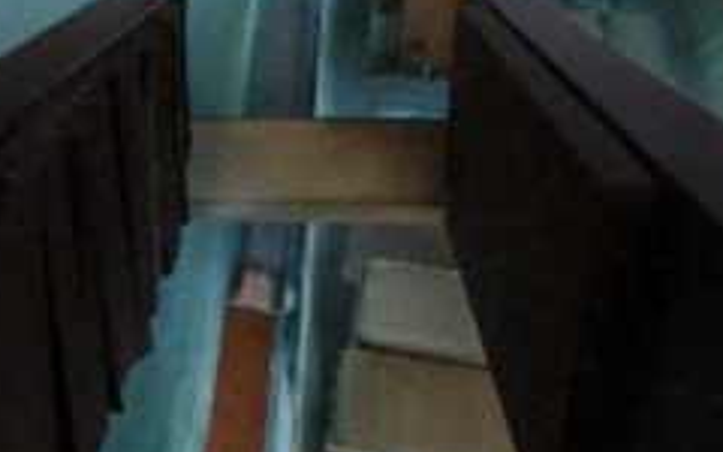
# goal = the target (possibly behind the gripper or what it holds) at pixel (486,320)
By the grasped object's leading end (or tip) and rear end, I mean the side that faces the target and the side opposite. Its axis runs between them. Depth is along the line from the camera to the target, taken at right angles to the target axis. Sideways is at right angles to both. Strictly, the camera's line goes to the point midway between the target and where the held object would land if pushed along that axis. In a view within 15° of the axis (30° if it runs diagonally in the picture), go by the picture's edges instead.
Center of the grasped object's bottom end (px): (316, 178)
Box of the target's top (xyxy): [351, 254, 623, 393]
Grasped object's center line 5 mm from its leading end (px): (316, 163)
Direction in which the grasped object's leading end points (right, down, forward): [0.03, 0.51, 0.86]
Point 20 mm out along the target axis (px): (528, 279)
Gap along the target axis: 7.3 mm
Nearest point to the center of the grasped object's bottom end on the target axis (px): (499, 307)
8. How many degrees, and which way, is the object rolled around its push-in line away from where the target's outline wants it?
9° counterclockwise.
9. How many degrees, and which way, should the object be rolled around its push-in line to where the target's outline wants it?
9° clockwise.
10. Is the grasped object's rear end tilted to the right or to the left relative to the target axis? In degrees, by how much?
0 deg
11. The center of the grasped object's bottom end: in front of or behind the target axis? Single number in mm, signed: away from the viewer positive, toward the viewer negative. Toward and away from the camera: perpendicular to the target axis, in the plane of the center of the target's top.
6.8
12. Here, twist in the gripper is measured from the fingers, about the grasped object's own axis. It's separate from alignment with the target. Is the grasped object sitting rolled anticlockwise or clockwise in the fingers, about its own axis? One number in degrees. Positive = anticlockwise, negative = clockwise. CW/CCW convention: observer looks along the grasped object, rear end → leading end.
1
